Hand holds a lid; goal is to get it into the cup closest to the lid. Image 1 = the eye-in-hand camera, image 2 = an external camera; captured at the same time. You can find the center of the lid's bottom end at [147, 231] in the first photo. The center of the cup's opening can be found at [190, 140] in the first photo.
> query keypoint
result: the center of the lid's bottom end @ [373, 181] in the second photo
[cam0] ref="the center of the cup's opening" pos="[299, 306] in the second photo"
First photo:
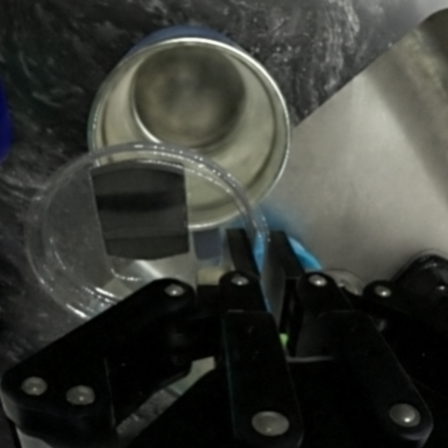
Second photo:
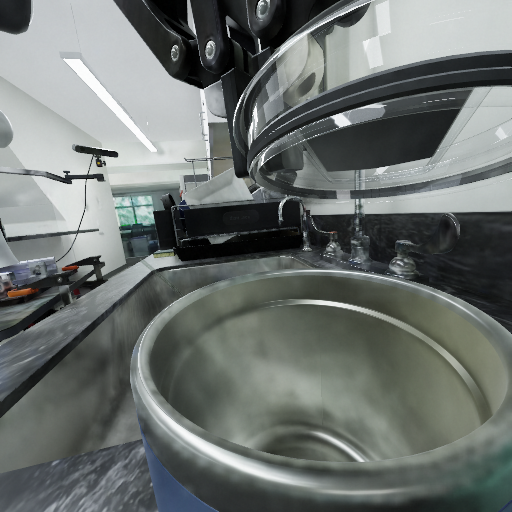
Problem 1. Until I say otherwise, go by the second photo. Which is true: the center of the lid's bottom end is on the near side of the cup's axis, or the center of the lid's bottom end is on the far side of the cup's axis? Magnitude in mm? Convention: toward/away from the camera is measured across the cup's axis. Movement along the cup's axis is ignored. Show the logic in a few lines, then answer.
The second photo: leading end at [373, 181], cup at [299, 306]
The first photo: leading end at [147, 231], cup at [190, 140]
Let g be the gap along the axis, d the offset away from the second photo's camera, and s the offset to the right in the second photo
s ≈ 22.2 mm
In the second photo it looks 38.9 mm out along the axis: 0.91 g + 0.4 d - 0.07 s = 38.9
In the first photo it looks 33.4 mm out along the axis: 0.29 g + 0.95 d + 0.13 s = 33.4
Solving: g = 35.0 mm, d = 21.4 mm
Answer: Far side, 21.4 mm
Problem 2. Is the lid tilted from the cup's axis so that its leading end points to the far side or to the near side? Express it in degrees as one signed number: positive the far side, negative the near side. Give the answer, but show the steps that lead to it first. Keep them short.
If it were straight, the lid would be seen about 95° from end-on
It's seen about 105° from end-on
Its rear end leans 105 - 95 = 10° to the far side, so its leading end points to the near side
Answer: -10
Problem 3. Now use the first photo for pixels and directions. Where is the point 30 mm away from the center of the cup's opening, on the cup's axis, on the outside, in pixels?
[192, 163]
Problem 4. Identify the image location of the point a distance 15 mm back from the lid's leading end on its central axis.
[145, 257]
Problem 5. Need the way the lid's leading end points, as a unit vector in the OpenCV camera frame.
[0.03, -0.62, 0.79]
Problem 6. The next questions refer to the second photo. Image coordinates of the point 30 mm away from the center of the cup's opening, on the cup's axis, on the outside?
[293, 202]
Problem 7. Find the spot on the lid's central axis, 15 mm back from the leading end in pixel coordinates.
[375, 133]
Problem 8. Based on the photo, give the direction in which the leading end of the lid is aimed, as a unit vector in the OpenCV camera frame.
[-0.02, 1.00, 0.05]
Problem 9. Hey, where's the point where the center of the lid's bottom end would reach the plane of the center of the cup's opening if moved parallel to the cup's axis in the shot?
[372, 284]
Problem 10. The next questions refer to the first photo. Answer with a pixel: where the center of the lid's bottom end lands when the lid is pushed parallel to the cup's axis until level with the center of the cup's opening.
[152, 195]
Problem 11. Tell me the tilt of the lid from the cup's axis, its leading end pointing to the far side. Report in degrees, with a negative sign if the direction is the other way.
-10
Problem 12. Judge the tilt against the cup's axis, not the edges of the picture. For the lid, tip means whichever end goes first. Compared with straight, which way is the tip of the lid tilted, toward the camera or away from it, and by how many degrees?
Toward the camera, 10°
